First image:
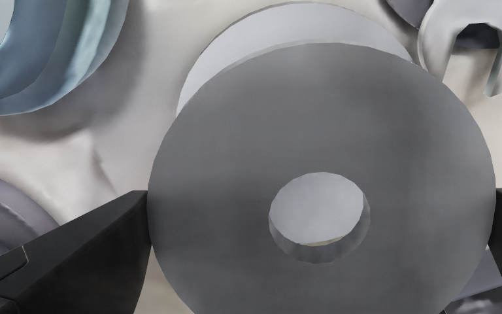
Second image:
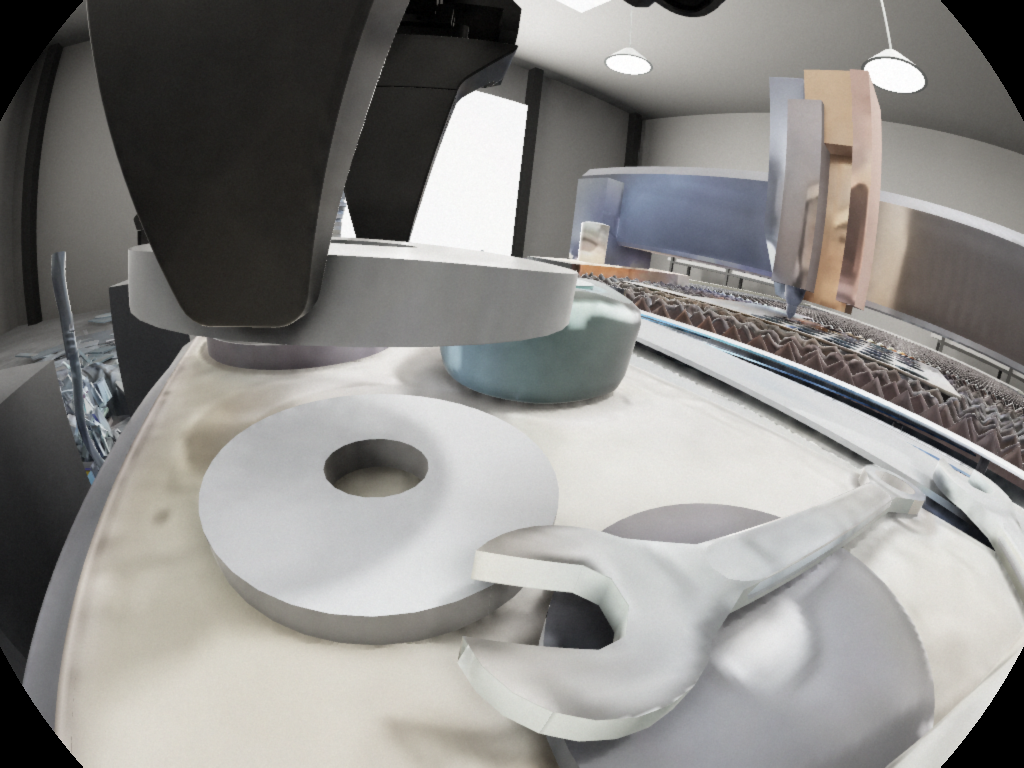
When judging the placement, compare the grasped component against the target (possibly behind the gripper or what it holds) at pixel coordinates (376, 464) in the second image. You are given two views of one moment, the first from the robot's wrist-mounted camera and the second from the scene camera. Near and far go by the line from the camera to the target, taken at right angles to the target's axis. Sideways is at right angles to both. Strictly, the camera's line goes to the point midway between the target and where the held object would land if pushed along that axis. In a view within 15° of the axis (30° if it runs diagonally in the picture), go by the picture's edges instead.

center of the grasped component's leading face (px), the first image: (315,204)
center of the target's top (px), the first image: (301,135)
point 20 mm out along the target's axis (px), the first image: (308,162)
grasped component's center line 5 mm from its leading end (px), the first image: (318,214)
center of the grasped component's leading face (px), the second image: (351,286)
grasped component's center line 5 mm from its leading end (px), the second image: (353,257)
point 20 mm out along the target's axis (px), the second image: (372,371)
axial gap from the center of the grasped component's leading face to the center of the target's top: 35.6 mm
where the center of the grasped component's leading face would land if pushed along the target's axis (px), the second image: (357,464)
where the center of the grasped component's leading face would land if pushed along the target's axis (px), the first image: (302,147)
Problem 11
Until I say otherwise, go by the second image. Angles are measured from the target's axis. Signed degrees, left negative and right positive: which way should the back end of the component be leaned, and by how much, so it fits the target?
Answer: -3°
